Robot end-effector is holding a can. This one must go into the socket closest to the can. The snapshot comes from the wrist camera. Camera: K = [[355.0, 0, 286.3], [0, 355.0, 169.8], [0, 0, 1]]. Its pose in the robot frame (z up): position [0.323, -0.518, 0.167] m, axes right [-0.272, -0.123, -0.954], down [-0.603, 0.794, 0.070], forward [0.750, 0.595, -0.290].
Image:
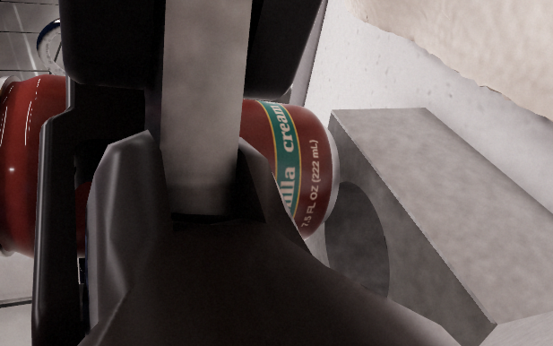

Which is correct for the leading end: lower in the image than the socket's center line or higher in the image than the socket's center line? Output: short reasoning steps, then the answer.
Leading end at x=310, y=174, socket at x=351, y=248
Gap along the axis ≈ 15.8 mm
Pushed straight in, it lands at x=343, y=172
Its miss has a component of 76.7 px toward the top of the picture
Scale that way ≈ 2.27 px/mm
Offset = 76.7 / 2.27 = 33.8 mm
So: Higher
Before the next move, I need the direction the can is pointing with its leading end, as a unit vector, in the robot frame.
[0.07, 0.18, -0.98]
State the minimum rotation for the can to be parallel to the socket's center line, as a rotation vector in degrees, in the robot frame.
[-10, 4, 0]
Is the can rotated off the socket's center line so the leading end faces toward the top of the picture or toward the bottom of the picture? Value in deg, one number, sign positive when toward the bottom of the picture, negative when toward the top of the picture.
4
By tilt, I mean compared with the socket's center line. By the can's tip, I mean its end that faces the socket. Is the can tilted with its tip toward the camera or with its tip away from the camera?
It's tilted 10° with its tip away from the camera.
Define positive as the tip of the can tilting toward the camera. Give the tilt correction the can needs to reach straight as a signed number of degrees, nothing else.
10
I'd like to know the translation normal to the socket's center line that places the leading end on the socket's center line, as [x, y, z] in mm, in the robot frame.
[-23.0, 24.8, 0.0]
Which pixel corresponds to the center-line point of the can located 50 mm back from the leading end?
x=193, y=171
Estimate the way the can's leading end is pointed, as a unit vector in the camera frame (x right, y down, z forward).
[0.90, 0.03, 0.44]
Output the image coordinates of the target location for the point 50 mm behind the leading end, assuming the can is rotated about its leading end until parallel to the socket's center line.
x=191, y=184
